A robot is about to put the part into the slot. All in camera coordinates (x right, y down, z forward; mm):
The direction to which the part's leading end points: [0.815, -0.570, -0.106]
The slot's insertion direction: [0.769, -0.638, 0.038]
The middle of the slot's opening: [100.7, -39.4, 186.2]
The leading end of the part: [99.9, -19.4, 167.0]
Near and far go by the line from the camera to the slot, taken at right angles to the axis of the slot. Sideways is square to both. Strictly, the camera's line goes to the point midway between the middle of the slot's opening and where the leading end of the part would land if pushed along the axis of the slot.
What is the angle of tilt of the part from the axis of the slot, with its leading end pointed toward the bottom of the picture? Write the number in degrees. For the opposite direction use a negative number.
+7

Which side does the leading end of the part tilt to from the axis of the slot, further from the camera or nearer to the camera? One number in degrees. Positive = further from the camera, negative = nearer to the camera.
-7

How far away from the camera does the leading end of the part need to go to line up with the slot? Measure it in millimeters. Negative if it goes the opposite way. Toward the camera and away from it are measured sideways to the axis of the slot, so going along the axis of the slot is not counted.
+14.6

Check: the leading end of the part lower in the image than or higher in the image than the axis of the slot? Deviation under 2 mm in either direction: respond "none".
Lower
